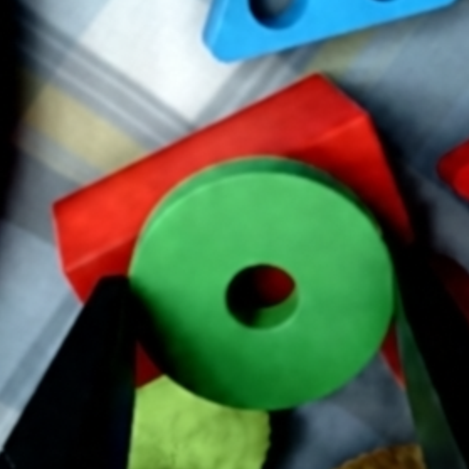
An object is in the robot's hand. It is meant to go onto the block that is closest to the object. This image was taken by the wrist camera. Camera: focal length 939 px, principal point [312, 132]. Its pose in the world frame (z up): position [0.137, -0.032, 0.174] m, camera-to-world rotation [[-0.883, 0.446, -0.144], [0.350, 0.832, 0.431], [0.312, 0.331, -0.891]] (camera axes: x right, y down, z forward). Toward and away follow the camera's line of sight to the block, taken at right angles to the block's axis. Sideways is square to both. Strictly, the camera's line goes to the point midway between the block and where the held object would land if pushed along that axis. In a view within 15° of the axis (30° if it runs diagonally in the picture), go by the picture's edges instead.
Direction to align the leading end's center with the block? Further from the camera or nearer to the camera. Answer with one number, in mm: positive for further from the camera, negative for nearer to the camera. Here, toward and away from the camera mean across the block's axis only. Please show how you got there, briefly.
Leading end at [262, 275], block at [250, 255]
Gap along the axis ≈ 7.2 mm
Pushed straight on, it lands at [251, 256]
Its miss has a component of 1.7 px further from the camera
Scale that way ≈ 4.83 px/mm
Offset = 1.7 / 4.83 = 0.4 mm
=> -0.4
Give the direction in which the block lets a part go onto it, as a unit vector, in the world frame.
[0.00, 0.00, -1.00]
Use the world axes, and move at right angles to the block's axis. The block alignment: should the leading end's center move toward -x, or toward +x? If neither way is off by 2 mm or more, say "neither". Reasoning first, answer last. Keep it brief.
Move to the right ≈ 0.0 mm, along [-1.00, -0.05, 0.00]
Move further from the camera ≈ -0.4 mm, along [-0.05, 1.00, 0.00]
x: 0.0 × -1.0 + -0.4 × -0.05 = 0.0 mm
=> neither
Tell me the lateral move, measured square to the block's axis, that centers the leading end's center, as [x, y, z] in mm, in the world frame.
[0.0, -0.4, 0.0]
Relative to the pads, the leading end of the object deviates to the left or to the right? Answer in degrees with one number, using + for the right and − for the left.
0
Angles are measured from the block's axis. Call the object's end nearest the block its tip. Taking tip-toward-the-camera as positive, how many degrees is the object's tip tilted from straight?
-8 degrees
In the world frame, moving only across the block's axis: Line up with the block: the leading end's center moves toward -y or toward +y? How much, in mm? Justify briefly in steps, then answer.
Move to the right ≈ 0.0 mm, along [-1.00, -0.05, 0.00]
Move further from the camera ≈ -0.4 mm, along [-0.05, 1.00, 0.00]
y: 0.0 × -0.05 + -0.4 × 1.0 = -0.4 mm
=> 0.4 mm -y
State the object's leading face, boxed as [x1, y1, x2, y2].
[132, 155, 389, 386]
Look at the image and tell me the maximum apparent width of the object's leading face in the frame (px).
257
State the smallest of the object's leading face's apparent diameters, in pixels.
229
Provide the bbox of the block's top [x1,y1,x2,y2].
[58, 111, 420, 395]
